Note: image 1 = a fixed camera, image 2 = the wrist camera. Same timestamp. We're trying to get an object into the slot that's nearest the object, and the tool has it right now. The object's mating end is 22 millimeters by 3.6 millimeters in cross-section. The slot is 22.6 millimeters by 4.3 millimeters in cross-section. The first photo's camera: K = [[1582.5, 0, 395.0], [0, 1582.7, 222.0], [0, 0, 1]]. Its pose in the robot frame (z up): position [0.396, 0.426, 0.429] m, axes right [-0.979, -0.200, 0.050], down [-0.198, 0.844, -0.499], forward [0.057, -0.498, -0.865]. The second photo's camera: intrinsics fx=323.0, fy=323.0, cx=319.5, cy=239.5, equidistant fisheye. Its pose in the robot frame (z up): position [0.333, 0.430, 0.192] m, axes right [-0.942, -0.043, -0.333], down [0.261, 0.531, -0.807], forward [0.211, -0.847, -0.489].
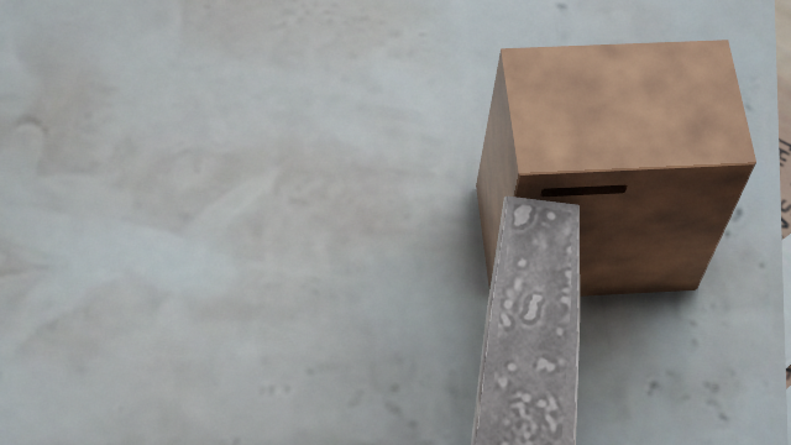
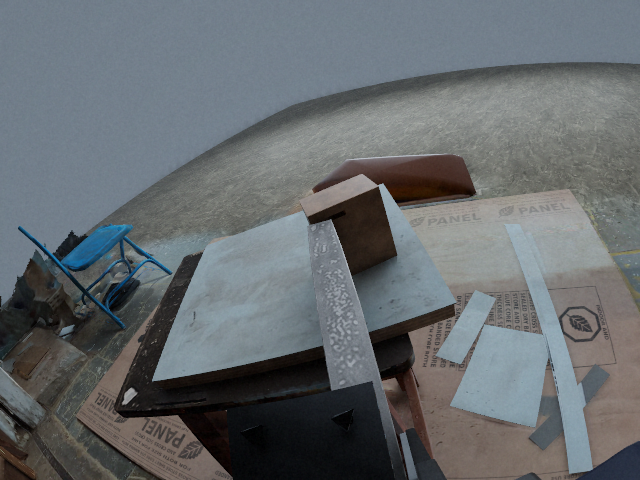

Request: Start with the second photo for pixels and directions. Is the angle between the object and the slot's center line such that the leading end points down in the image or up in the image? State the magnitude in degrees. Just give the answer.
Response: 18° up
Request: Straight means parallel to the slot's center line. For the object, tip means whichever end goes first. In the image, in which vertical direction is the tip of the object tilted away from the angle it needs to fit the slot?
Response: Up
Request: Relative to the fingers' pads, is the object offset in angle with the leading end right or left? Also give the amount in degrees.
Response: 1° left
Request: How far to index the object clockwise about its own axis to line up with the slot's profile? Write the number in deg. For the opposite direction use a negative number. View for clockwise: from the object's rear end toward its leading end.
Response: -4
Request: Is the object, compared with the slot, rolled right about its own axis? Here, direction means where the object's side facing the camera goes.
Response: Yes
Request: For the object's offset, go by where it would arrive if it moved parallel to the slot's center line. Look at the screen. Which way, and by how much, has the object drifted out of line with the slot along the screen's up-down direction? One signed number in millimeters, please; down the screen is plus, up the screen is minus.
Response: +3 mm
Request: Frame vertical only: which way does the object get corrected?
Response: Toward the top
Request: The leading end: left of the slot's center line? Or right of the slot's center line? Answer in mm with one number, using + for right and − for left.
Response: -11
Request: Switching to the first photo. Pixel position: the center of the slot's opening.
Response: (583, 190)
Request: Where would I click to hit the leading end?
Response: (541, 201)
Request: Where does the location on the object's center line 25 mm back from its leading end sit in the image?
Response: (535, 296)
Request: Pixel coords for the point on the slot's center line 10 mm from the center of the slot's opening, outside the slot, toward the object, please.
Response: (589, 224)
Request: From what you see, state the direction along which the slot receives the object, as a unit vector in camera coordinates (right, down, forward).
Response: [-0.08, -0.87, 0.49]
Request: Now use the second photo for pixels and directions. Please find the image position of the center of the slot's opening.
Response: (332, 217)
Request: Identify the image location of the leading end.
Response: (319, 223)
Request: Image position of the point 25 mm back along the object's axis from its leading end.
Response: (324, 246)
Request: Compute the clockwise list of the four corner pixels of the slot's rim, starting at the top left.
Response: (318, 221), (344, 209), (346, 214), (320, 225)
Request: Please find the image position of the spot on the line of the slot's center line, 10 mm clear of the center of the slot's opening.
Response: (336, 222)
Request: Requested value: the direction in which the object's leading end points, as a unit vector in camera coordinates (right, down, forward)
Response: [-0.16, -0.69, 0.70]
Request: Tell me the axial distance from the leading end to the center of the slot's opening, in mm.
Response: 3
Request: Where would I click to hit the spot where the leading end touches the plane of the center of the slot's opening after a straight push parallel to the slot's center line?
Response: (318, 222)
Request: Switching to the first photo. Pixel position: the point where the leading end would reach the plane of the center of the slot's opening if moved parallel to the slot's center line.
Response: (540, 190)
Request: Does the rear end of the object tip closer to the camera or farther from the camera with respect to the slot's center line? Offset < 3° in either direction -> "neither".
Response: Farther
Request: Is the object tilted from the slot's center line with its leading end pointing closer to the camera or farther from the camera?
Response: Closer
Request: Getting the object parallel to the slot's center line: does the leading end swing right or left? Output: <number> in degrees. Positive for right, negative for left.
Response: -12
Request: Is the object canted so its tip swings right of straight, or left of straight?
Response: Right
